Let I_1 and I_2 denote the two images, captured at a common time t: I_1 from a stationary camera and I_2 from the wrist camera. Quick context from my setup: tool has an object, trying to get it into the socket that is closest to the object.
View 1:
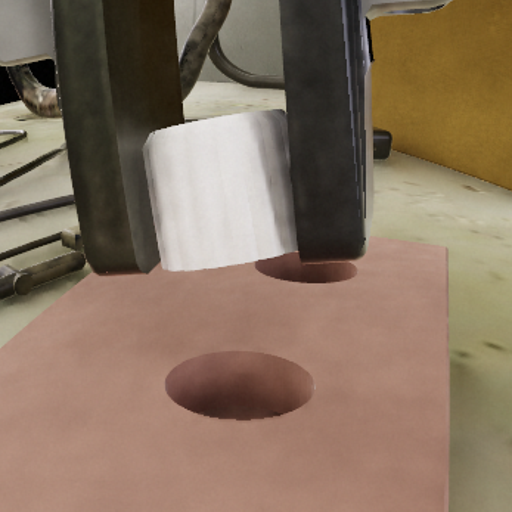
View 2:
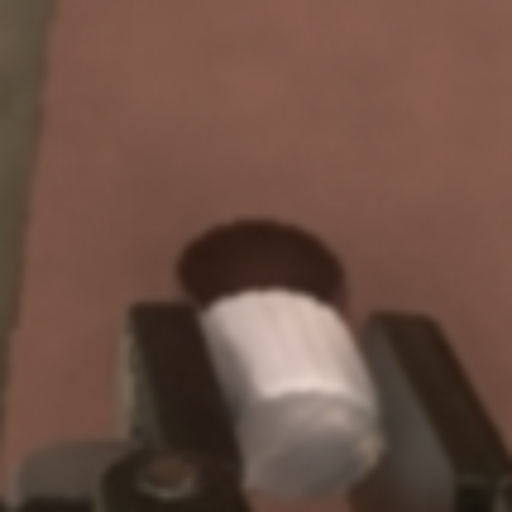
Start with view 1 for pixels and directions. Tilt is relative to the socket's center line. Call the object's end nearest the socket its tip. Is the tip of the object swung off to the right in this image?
Yes.

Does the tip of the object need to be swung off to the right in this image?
No.

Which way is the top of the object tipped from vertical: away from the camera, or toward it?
away
